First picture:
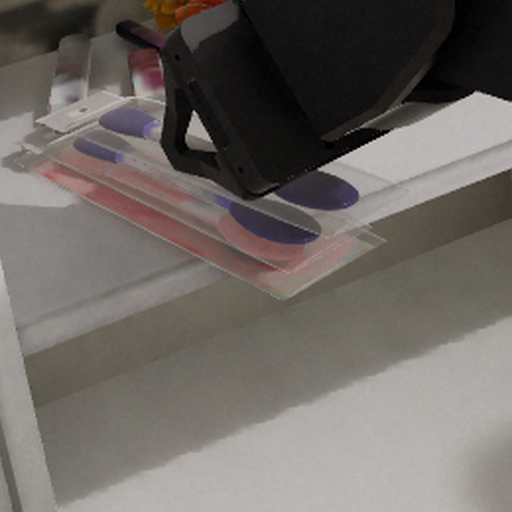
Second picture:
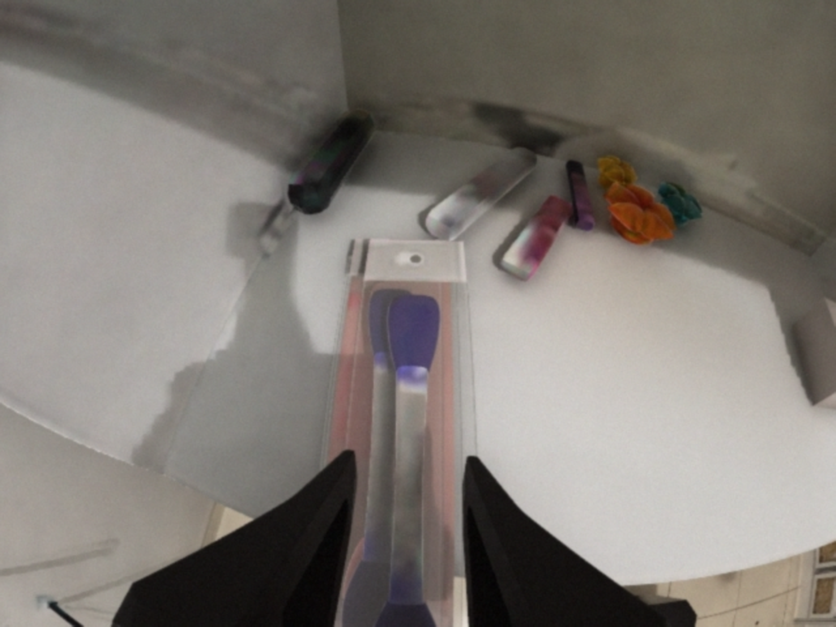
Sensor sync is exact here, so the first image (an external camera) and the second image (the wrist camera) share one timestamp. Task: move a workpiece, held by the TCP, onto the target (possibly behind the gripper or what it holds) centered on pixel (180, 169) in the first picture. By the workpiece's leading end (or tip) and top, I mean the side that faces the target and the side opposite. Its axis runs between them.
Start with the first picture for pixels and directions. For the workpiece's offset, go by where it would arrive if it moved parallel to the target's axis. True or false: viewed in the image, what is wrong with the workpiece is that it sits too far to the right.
True
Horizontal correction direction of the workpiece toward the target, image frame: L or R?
L
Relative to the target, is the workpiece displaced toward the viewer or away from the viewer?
Away from the viewer
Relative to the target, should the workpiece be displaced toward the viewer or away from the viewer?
Toward the viewer
